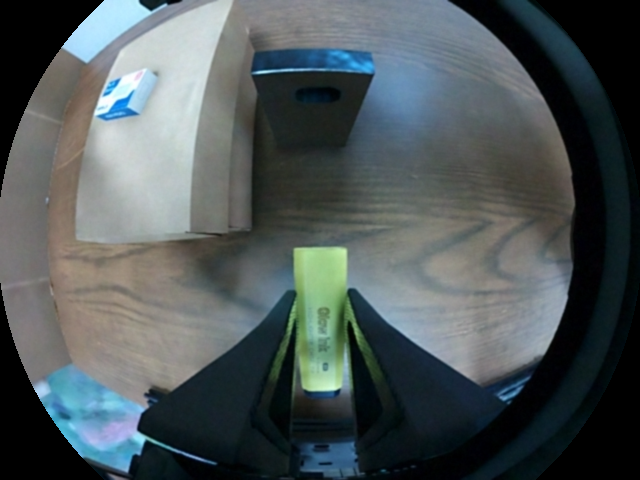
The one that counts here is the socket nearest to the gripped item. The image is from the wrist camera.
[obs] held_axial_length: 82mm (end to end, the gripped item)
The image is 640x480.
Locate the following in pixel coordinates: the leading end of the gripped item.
(320, 248)

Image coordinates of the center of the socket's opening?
(318, 95)

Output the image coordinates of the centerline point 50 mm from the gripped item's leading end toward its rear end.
(321, 346)

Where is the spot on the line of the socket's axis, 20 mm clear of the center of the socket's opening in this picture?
(318, 124)

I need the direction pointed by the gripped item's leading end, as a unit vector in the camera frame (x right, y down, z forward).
[-0.01, -1.00, -0.04]

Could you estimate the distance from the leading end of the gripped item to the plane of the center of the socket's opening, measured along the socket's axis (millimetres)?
85.7 mm

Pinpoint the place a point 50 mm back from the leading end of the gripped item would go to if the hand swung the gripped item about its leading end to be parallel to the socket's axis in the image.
(321, 347)

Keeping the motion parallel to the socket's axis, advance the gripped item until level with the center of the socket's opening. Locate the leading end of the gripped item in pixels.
(317, 86)

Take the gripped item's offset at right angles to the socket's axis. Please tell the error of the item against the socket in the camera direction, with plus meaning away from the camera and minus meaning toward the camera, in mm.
-8.2 mm

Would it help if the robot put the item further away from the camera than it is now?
Yes

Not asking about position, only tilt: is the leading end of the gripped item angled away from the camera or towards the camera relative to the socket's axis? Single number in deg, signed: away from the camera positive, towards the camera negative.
-1
